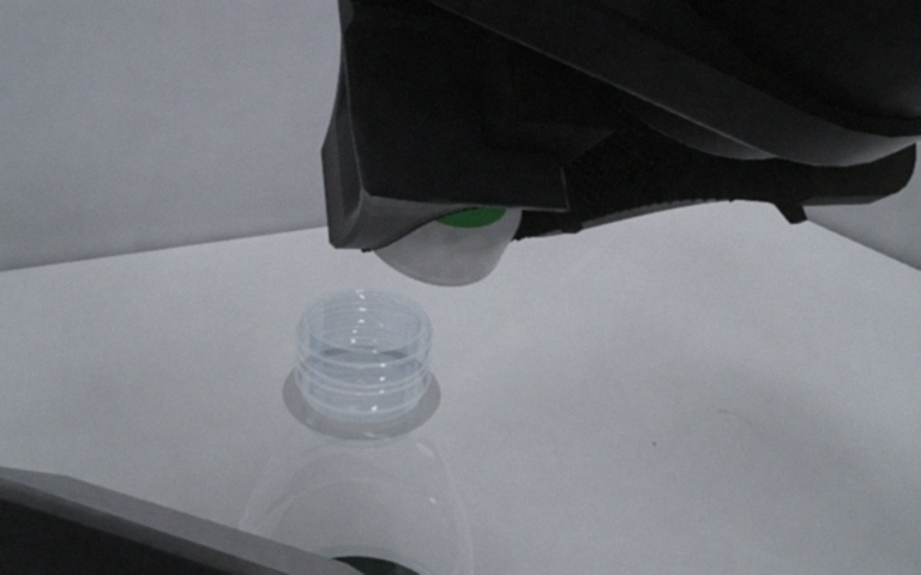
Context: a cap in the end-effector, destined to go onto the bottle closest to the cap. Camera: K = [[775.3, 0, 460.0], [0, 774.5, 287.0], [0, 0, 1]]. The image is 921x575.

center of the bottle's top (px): (366, 316)
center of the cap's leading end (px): (430, 227)
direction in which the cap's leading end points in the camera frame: [-0.35, 0.62, 0.70]
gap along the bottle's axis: 14.8 mm
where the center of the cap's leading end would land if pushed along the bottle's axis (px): (424, 290)

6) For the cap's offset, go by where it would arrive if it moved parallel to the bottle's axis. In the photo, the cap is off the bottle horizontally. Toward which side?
The right side

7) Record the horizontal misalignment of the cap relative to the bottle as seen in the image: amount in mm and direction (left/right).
11.6 mm right

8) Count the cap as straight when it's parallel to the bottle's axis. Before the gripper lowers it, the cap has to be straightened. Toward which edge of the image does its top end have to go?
Left

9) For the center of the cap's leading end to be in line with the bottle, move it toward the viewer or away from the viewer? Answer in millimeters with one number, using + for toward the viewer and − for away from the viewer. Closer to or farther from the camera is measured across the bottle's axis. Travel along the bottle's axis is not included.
12.2

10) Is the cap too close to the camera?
No.

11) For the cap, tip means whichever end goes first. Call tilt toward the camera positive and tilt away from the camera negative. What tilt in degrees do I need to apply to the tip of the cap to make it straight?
+20.2°
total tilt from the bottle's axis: 24.9°
